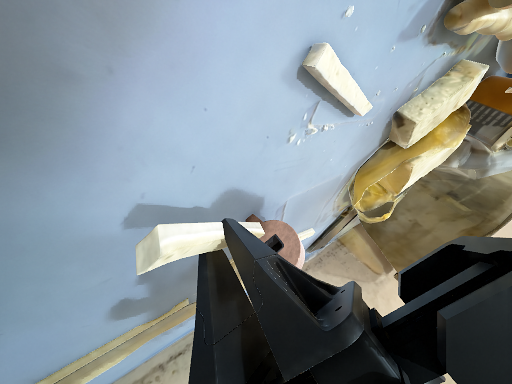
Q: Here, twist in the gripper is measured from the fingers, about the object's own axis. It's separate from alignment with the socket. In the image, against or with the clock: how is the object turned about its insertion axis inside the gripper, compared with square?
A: with the clock
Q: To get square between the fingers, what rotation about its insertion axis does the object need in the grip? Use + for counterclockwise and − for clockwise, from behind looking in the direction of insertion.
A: 7°
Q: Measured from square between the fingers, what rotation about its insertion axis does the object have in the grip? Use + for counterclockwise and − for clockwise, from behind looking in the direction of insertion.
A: -7°
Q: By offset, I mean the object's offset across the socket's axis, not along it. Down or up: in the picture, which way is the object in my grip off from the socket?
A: up
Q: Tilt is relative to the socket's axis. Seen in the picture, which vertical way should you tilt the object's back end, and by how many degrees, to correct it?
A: Up, 17°
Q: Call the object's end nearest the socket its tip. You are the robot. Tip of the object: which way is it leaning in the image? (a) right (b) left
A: a
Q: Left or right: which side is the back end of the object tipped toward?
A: Left
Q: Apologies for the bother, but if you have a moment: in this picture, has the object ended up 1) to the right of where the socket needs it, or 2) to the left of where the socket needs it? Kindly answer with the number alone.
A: 2
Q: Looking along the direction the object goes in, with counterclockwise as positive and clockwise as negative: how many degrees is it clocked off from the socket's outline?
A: -11°
